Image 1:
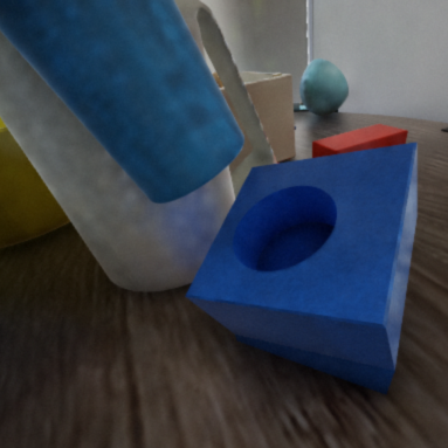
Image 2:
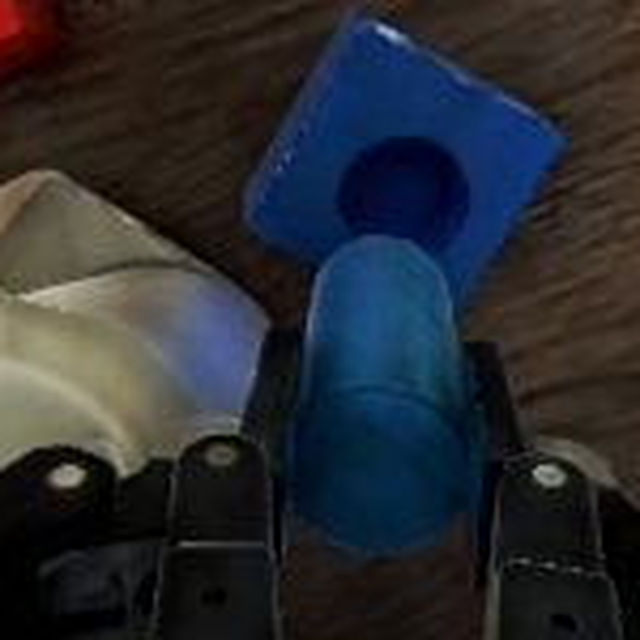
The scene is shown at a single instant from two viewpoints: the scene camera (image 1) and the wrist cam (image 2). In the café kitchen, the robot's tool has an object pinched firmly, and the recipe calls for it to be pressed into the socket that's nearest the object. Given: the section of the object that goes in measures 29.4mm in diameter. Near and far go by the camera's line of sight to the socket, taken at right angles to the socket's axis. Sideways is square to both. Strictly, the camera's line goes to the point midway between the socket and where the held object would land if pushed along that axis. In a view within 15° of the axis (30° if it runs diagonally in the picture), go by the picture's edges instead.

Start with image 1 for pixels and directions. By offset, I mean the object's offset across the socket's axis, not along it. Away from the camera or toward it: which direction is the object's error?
Away from the camera.
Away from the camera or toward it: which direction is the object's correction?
Toward the camera.
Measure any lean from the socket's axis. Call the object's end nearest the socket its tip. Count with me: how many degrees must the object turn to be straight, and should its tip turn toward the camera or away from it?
8.4 degrees, away from the camera.
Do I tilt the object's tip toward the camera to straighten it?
No.
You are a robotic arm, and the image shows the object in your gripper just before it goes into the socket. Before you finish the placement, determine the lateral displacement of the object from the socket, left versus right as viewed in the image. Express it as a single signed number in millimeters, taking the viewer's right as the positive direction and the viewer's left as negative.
-11.2 mm
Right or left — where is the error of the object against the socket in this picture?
Left
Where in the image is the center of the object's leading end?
[197, 168]
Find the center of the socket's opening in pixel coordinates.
[281, 225]
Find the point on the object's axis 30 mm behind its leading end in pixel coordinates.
[102, 30]
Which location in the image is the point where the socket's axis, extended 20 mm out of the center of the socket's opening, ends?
[250, 169]
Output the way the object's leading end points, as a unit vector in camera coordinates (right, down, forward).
[0.43, 0.62, 0.65]
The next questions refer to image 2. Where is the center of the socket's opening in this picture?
[403, 202]
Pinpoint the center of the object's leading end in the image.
[381, 298]
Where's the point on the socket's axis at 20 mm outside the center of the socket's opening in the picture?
[417, 232]
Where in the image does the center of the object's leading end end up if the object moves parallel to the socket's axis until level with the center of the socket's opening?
[368, 257]
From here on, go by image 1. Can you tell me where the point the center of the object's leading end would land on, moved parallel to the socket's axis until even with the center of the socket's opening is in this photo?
[238, 225]
